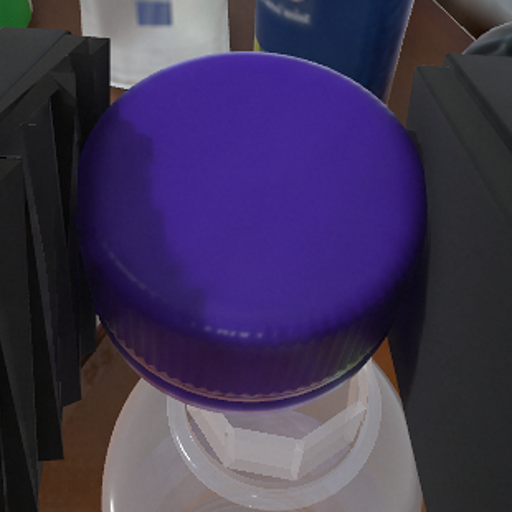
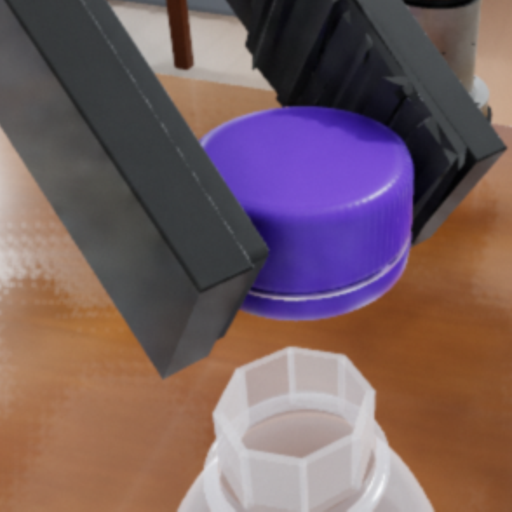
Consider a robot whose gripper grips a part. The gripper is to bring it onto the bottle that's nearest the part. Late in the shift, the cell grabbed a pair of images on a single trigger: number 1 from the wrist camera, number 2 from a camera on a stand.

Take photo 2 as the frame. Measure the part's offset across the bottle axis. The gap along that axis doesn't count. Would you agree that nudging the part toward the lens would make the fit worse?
No

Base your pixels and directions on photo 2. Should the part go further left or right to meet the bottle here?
left

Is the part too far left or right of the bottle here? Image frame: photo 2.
right
